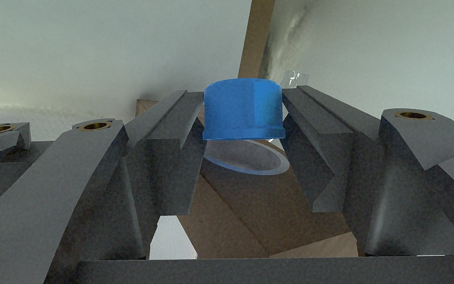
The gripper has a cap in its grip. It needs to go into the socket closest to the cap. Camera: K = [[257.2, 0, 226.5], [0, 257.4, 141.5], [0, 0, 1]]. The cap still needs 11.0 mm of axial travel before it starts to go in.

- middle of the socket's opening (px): [242, 152]
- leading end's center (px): [243, 139]
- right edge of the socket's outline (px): [281, 161]
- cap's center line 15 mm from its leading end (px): [242, 101]
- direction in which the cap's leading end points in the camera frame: [0.02, 1.00, -0.01]
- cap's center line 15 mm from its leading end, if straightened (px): [252, 102]
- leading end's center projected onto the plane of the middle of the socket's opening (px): [237, 163]
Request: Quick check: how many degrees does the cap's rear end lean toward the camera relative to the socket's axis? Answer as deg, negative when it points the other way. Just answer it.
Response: -18
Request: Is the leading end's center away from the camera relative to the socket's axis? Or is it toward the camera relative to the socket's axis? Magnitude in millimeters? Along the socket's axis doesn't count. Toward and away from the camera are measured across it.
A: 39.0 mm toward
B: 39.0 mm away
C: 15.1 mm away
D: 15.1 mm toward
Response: D
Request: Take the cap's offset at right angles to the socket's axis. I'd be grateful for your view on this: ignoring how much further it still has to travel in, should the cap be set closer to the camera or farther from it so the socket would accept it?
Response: farther
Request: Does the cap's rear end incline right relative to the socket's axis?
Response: no
